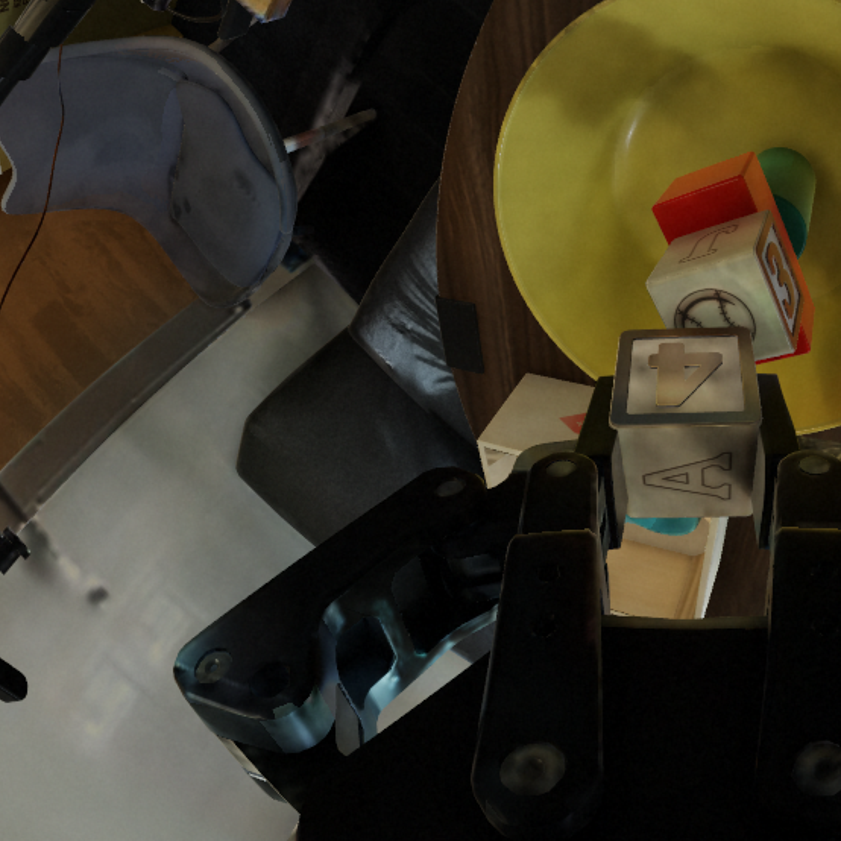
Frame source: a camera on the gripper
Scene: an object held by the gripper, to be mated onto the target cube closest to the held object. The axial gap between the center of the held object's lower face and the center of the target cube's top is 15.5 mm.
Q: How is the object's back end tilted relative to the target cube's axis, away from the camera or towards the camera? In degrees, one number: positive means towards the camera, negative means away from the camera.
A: 0

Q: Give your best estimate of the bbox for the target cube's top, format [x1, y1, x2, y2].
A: [642, 250, 796, 377]

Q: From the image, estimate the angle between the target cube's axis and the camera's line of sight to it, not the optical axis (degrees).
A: 32°

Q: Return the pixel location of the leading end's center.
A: (687,377)

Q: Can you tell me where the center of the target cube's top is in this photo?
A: (720,318)

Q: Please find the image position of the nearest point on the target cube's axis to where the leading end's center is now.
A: (707,351)

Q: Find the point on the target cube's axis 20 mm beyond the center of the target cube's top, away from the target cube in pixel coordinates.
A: (702,362)

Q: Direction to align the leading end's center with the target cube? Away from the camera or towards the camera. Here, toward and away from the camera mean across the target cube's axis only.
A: towards

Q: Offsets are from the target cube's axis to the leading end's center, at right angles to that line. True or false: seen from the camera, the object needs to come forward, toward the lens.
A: True

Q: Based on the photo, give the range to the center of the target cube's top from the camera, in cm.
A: 15.6 cm

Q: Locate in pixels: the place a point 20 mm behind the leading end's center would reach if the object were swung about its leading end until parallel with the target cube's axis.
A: (665,430)

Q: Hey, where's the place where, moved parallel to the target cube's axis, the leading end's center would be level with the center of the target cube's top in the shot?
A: (702,343)

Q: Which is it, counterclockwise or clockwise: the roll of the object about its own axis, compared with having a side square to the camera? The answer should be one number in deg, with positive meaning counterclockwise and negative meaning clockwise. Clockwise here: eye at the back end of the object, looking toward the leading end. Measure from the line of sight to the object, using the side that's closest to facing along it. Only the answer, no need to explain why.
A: +2

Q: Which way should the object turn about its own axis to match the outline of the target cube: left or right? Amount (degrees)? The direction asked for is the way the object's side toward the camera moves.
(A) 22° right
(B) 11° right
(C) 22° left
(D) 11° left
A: C

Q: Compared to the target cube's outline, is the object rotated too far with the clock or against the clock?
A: with

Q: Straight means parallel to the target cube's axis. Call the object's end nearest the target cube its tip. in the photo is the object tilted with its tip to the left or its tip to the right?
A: left

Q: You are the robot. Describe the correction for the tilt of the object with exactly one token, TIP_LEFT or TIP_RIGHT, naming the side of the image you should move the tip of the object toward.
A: TIP_RIGHT

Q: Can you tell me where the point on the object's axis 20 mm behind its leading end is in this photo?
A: (688,438)

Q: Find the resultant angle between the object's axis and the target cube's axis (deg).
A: 15°
